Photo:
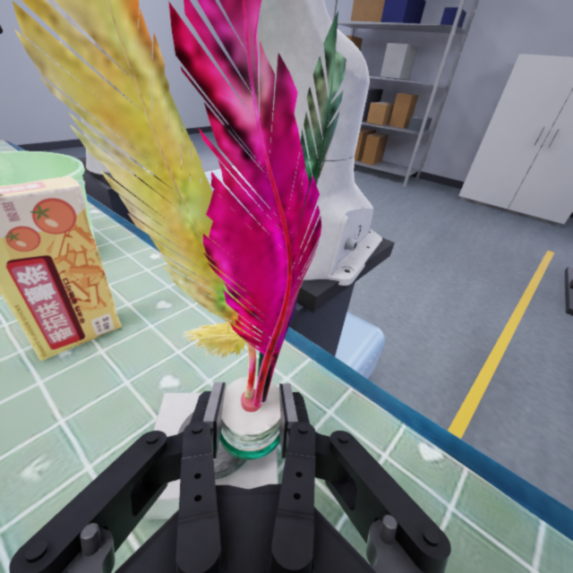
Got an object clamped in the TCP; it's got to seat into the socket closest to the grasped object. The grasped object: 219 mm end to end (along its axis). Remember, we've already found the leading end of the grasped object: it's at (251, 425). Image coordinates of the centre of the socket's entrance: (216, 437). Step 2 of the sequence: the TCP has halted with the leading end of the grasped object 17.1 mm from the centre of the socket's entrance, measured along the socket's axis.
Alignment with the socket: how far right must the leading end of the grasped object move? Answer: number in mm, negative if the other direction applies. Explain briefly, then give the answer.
Lower end at (251, 425), socket at (216, 437)
Gap along the axis ≈ 17.1 mm
Pushed straight in, it lands at (251, 439)
Its miss has a component of 34.8 px right
Scale that way ≈ 1.54 px/mm
Offset = 34.8 / 1.54 = 22.6 mm
Final answer: -22.6
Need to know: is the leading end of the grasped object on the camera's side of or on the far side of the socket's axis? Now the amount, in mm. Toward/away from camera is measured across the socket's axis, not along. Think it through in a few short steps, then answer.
Lower end at (251, 425), socket at (216, 437)
Gap along the axis ≈ 17.1 mm
Pushed straight in, it lands at (251, 439)
Its miss has a component of 6.2 px towards the camera
Scale that way ≈ 1.49 px/mm
Offset = 6.2 / 1.49 = 4.2 mm
Final answer: Camera's side, 4.2 mm
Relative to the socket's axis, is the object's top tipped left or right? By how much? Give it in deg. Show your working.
Lower end at (251, 425)
50 mm back along its center line: (251, 376)
If it were straight, that would be at (253, 375)
The difference has a component of 2.0 px left
At about 1.89 px/mm, that's 2.0 / 1.89 = 1.1 mm
Its top leans asin(1.1 / 50) = 1° that way, so its lower end points right
Final answer: Left, 1°
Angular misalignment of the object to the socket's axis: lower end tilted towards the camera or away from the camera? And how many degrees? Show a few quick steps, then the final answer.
Lower end at (251, 425)
50 mm back along its center line: (251, 376)
If it were straight, that would be at (253, 375)
The difference has a component of 0.9 px towards the camera
At about 1.56 px/mm, that's 0.9 / 1.56 = 0.6 mm
Its top leans asin(0.6 / 50) = 1° that way, so its lower end points away from the camera
Final answer: Away, 1°
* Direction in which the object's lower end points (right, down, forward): [-0.07, 0.80, 0.60]
